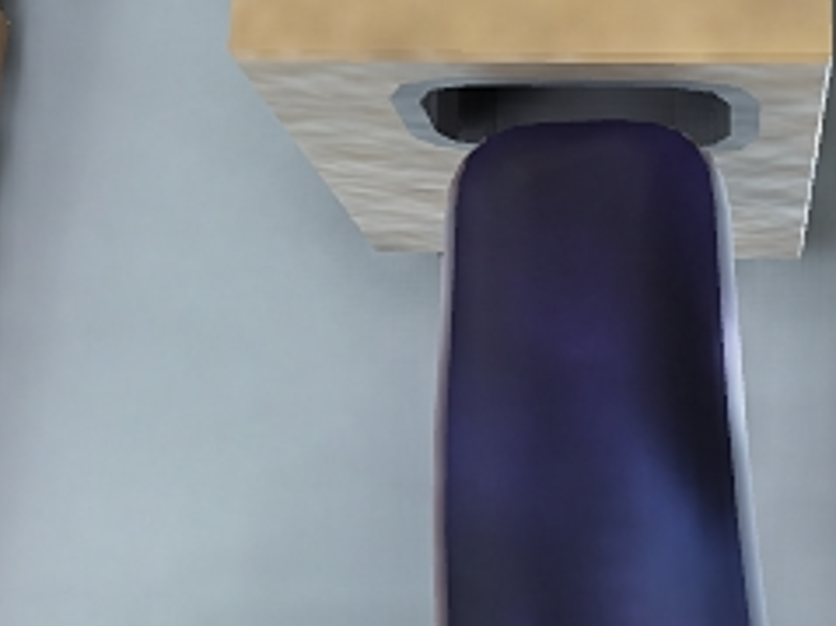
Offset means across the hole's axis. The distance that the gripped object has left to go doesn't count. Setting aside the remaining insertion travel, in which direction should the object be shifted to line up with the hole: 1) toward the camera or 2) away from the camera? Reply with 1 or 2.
2

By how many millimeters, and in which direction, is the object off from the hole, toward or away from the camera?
3.3 mm toward the camera

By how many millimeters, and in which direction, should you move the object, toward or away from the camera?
3.3 mm away from the camera

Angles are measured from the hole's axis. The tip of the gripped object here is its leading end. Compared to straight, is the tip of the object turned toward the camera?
No

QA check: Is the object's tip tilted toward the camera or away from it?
The tip is tilted 7° away from the camera.

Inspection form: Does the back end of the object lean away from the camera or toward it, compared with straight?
The back end leans 7° toward the camera.

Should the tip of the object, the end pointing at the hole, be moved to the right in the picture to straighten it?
Yes

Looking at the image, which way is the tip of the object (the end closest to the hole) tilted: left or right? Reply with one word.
left
